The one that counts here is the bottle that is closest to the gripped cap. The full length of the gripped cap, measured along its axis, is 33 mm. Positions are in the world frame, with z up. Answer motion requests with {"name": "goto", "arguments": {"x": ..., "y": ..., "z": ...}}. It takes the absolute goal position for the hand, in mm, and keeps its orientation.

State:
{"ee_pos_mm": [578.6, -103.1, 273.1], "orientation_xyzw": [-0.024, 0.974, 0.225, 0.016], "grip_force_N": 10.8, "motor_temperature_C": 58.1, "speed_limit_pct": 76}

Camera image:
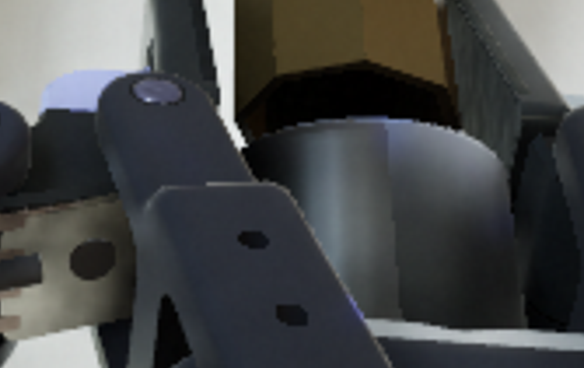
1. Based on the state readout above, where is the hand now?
[578.6, -103.1, 273.1]

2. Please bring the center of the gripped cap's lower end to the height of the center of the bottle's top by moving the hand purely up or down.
{"name": "goto", "arguments": {"x": 578.6, "y": -103.1, "z": 267.6}}
